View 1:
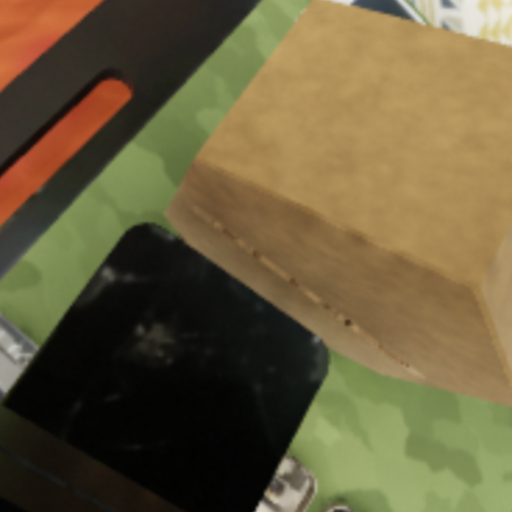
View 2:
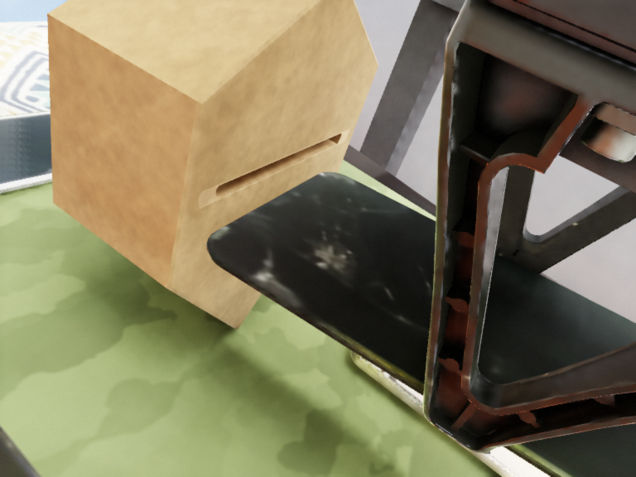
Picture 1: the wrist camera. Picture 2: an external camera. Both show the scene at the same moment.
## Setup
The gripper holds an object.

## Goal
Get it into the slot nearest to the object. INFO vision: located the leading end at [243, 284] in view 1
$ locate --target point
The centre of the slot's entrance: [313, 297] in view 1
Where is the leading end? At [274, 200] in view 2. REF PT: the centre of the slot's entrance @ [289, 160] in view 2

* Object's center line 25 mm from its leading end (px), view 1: [198, 356]
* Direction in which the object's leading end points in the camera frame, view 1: [0.53, -0.81, 0.25]
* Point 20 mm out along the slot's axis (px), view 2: [337, 188]
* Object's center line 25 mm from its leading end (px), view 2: [341, 238]
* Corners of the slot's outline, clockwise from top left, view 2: [216, 186], [342, 132], [338, 143], [213, 201]
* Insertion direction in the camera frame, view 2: [-0.81, -0.51, 0.27]
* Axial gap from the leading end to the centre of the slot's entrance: 8.5 mm
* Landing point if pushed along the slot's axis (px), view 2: [253, 187]
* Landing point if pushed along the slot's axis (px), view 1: [258, 261]

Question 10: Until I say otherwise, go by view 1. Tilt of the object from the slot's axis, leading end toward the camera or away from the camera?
Away

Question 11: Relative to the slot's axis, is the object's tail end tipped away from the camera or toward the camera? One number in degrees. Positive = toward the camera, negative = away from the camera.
2

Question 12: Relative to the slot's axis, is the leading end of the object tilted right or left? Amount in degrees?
Left, 2 degrees

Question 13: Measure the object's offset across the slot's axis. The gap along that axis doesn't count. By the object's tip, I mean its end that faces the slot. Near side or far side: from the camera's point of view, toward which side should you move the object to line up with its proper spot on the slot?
Far side

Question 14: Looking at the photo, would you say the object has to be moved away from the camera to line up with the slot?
Yes

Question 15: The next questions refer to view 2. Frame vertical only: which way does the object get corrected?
Toward the top

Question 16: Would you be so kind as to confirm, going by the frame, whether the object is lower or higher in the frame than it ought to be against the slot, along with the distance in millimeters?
Lower, 13.7 mm
